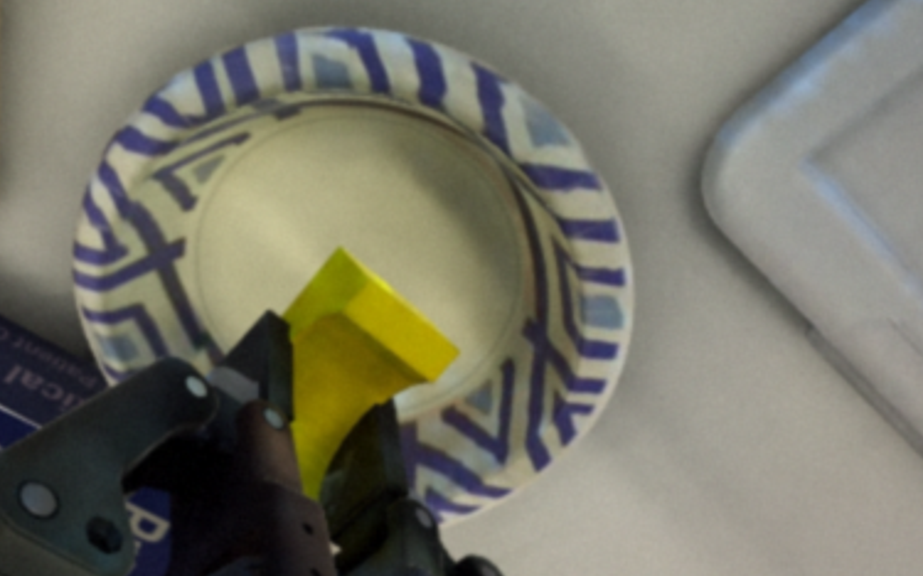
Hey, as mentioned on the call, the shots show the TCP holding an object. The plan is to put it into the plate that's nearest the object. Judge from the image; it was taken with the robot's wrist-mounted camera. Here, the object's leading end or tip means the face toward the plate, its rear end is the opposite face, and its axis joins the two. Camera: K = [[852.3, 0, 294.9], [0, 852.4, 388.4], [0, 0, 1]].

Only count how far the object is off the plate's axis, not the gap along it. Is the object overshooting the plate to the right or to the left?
left
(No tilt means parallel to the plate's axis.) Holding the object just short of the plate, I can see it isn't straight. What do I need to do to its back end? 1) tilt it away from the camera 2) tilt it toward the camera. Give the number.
1
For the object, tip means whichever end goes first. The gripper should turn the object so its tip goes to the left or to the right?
So the tip goes to the right.
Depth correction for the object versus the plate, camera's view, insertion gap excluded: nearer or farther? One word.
nearer
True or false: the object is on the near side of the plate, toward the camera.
False
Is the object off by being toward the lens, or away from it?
Away from the lens, 2.4 mm.
